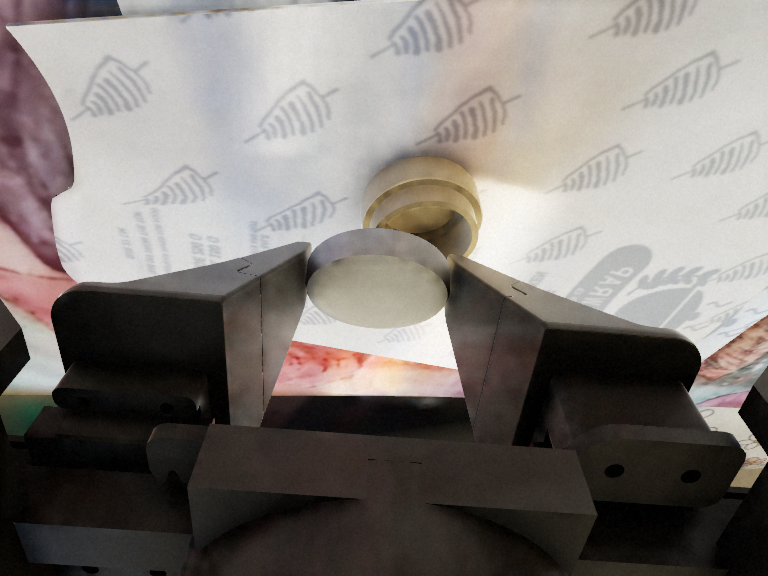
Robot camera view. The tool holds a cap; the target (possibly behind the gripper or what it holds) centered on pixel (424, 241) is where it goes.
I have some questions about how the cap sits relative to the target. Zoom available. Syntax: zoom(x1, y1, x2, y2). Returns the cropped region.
zoom(160, 0, 580, 420)
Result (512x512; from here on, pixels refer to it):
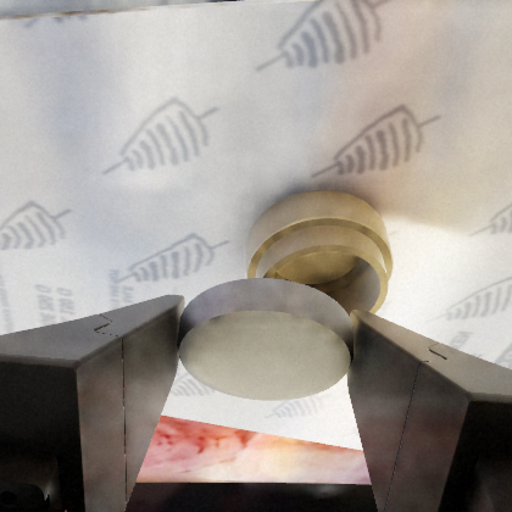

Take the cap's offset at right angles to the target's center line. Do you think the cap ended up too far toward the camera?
Yes

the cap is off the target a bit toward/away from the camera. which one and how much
toward, 10.5 mm

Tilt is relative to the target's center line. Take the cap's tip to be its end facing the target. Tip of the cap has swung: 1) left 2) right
2

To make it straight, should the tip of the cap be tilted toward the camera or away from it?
The tip should be tilted 7° away from the camera.
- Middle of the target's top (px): x=322, y=294
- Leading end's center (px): x=266, y=330
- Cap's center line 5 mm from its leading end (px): x=265, y=348
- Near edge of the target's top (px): x=319, y=245
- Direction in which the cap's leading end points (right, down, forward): [0.05, -0.85, 0.53]
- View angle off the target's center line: 47°
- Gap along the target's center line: 18.9 mm
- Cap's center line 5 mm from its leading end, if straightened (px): x=268, y=346
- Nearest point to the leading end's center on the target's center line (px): x=331, y=351
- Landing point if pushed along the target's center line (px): x=261, y=272
